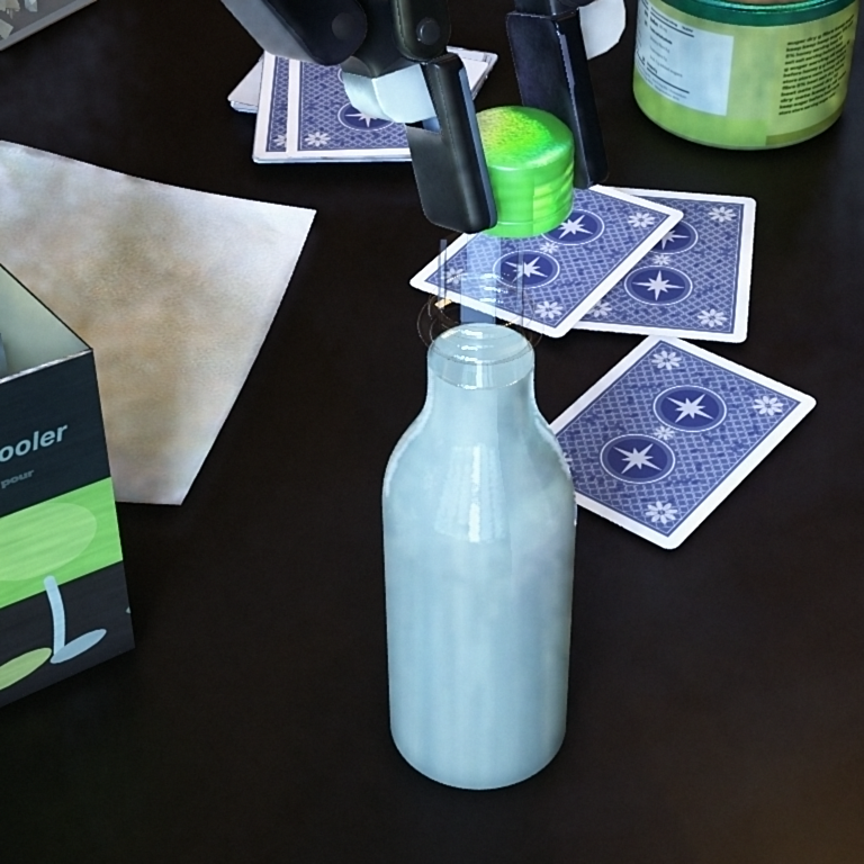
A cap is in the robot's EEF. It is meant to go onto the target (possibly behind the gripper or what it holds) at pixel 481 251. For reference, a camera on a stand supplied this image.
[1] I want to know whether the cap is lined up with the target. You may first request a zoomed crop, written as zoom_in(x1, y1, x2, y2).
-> zoom_in(360, 80, 700, 420)
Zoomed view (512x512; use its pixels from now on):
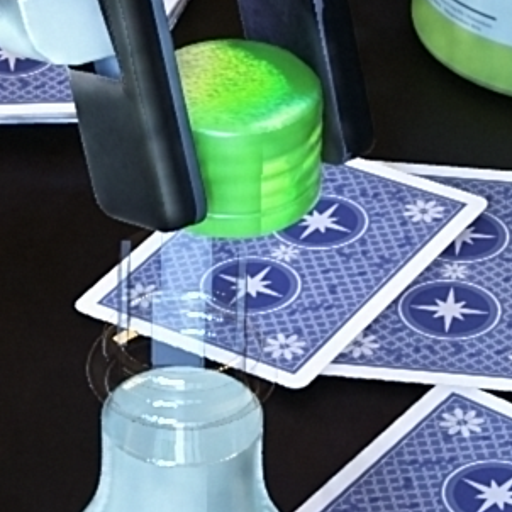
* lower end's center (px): (231, 188)
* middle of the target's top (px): (183, 258)
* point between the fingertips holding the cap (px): (239, 183)
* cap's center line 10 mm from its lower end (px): (231, 128)
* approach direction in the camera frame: [0.01, 0.75, 0.66]
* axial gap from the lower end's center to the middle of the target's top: 19.0 mm
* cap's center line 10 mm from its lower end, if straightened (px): (232, 129)
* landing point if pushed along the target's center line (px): (229, 294)
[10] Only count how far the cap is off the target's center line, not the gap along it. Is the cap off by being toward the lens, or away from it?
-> Toward the lens, 8.8 mm.
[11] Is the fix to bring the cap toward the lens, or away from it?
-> Away from the lens, 8.8 mm.
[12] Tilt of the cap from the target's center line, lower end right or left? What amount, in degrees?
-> 0°
